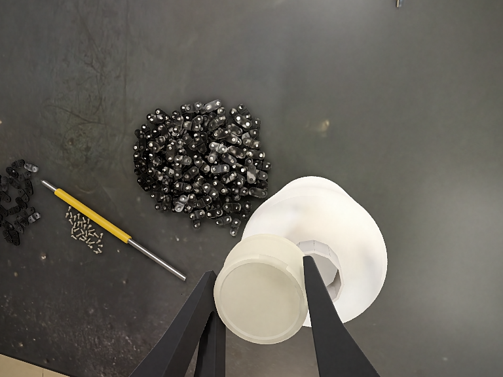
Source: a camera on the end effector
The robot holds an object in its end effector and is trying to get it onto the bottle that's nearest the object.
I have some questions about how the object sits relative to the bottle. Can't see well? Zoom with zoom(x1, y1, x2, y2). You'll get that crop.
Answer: zoom(190, 170, 390, 370)
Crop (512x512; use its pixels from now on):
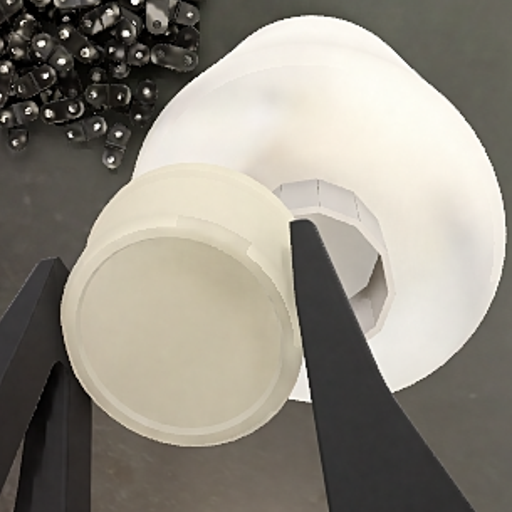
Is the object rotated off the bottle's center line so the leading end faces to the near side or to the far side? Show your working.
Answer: If it were straight, the object would be seen about 23° from end-on
It's seen about 25° from end-on
Its tail end leans 25 - 23 = 2° to the far side, so its leading end points to the near side
Final answer: Near side
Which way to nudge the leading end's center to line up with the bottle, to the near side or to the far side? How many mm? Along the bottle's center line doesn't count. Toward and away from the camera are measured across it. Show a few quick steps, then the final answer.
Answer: Leading end at [199, 267], bottle at [313, 282]
Gap along the axis ≈ 20.9 mm
Pushed straight on, it lands at [213, 229]
Its miss has a component of 31.4 px to the near side
Scale that way ≈ 4.65 px/mm
Offset = 31.4 / 4.65 = 6.8 mm
Final answer: Far side, 6.8 mm
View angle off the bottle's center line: 22°
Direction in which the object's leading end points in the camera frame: [0.19, -0.12, 0.98]
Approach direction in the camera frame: [0.20, -0.08, 0.98]
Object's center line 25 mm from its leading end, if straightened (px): [175, 331]
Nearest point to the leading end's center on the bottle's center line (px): [314, 329]
